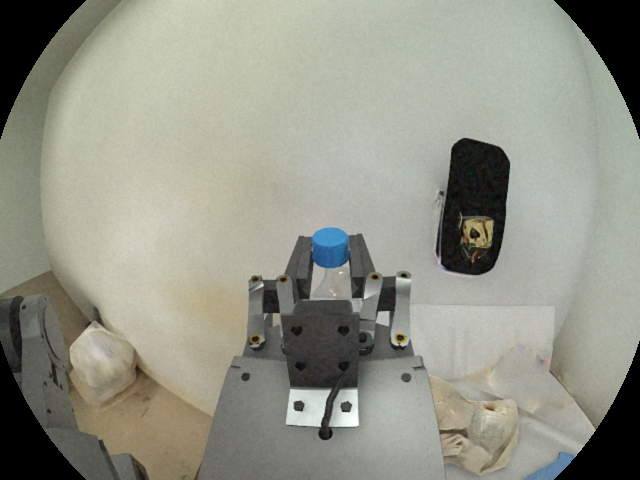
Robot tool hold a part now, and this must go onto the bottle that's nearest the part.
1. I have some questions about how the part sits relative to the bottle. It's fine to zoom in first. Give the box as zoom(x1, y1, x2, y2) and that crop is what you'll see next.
zoom(280, 200, 380, 300)
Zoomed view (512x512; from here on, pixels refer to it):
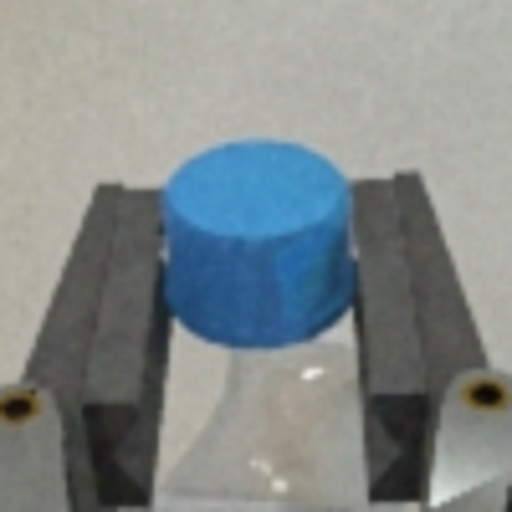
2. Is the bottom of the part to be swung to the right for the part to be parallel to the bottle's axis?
No
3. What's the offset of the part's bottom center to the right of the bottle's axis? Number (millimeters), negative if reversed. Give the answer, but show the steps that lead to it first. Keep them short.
Bottom at (260, 286), bottle at (306, 346)
Gap along the axis ≈ 7.5 mm
Pushed straight on, it lands at (256, 326)
Its miss has a component of 51.8 px to the left
Scale that way ≈ 5.83 px/mm
Offset = 51.8 / 5.83 = 8.9 mm
So: -8.9
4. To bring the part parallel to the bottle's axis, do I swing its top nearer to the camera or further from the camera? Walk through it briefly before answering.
If it were straight, the part would be seen about 72° from end-on
It's seen about 51° from end-on
Its top leans 72 - 51 = 21° nearer to the camera, so its bottom points further from the camera
So: Further
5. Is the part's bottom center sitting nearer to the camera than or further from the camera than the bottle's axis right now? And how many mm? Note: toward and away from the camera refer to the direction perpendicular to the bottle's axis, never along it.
Hard to tell from this view: somewhere between 1.0 mm further and 11.0 mm further. I'd look again from closer, or from another side.
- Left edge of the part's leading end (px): (167, 283)
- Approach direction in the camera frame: [-0.09, 0.97, 0.25]
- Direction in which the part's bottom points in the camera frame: [0.07, 0.82, 0.57]
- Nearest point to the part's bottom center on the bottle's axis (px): (311, 304)
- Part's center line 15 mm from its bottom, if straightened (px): (269, 202)
